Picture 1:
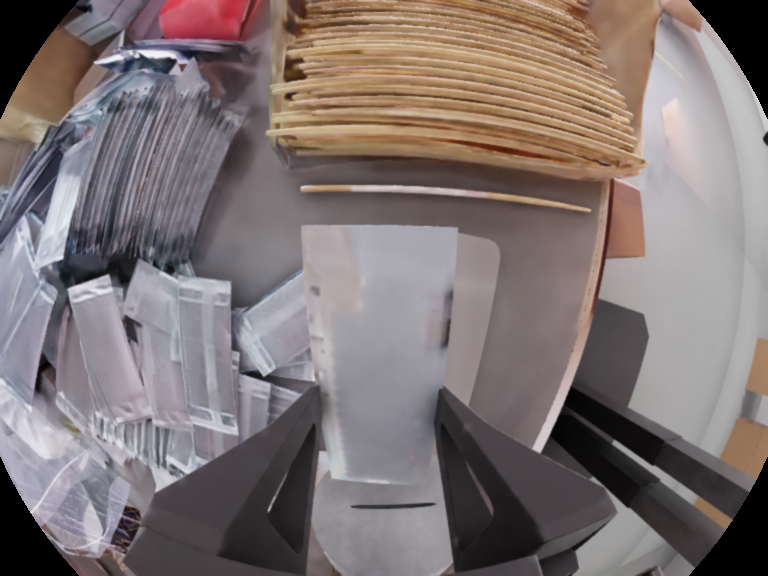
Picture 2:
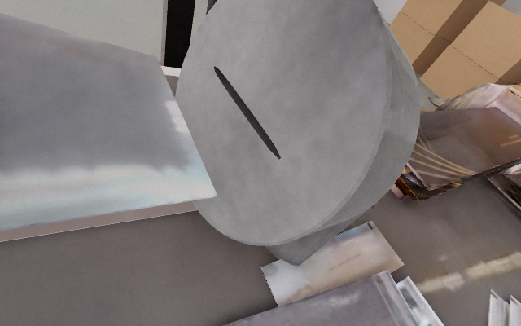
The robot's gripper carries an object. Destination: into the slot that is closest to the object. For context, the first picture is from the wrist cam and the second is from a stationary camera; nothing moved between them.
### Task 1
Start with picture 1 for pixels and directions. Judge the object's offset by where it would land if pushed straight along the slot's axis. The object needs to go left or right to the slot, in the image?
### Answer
Right

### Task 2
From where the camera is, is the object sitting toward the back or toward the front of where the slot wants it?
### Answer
back

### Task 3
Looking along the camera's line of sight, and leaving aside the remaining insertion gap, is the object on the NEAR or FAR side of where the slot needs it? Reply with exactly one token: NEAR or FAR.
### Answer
FAR

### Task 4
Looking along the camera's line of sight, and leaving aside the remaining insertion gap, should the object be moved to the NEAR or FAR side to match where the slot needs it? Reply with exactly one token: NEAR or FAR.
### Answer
NEAR

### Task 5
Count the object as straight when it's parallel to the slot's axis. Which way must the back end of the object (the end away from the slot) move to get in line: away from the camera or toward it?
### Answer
Toward it

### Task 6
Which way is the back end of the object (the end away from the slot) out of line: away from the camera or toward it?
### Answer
Away from the camera

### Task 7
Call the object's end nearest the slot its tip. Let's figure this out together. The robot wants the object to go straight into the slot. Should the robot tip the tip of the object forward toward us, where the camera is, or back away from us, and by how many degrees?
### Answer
Back away from us, 4 degrees.
